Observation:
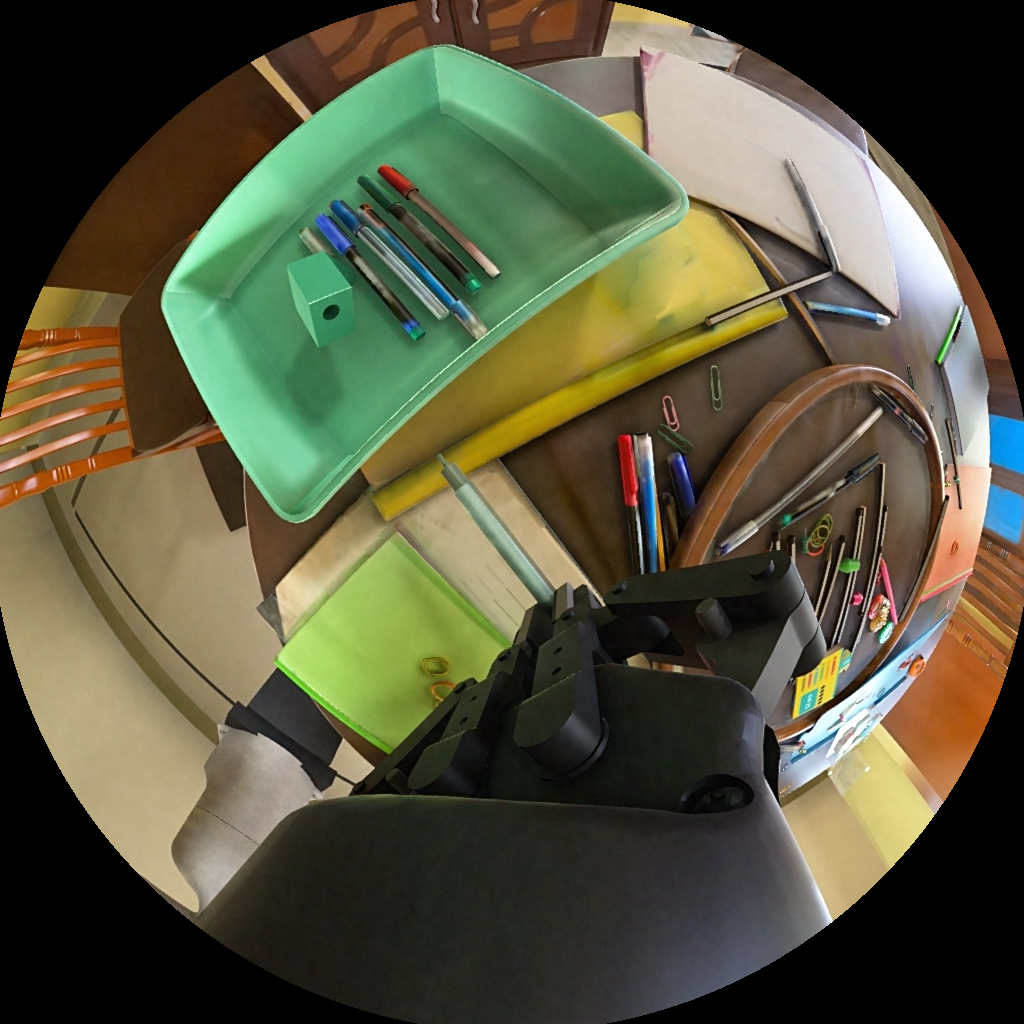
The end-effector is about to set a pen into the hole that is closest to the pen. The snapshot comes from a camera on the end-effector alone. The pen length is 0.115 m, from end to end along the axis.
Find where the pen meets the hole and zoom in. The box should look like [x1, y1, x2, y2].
[230, 250, 550, 570]
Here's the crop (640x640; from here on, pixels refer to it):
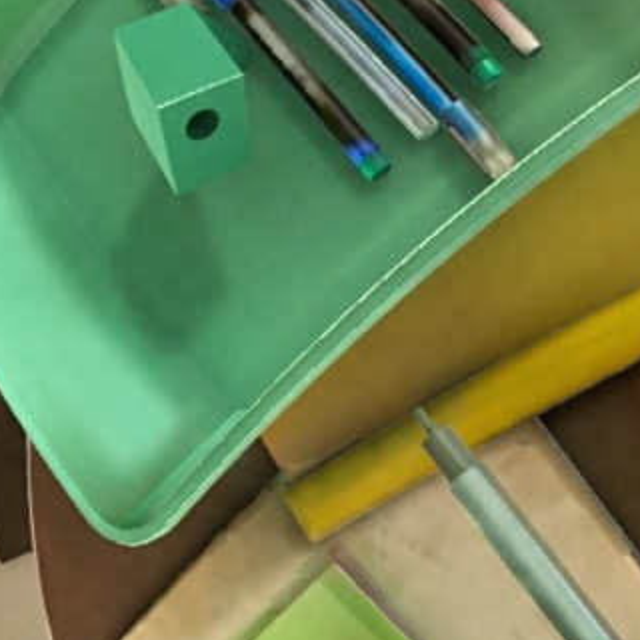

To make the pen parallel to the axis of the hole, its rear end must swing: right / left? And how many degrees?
Left, 1.4 degrees

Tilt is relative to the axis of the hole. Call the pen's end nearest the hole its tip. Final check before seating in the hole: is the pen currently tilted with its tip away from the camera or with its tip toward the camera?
It is tilted with its tip 4.0° toward the camera.

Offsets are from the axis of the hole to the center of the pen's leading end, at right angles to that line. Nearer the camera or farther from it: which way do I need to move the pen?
Nearer the camera.
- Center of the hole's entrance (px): (202, 124)
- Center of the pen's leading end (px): (415, 408)
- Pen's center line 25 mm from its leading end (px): (484, 500)
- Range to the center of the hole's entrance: 20.8 cm
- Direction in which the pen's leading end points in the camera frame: [-0.61, -0.79, 0.02]

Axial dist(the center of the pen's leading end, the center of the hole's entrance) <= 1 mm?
No
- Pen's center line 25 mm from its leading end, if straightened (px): (481, 500)
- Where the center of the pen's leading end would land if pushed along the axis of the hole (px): (224, 133)
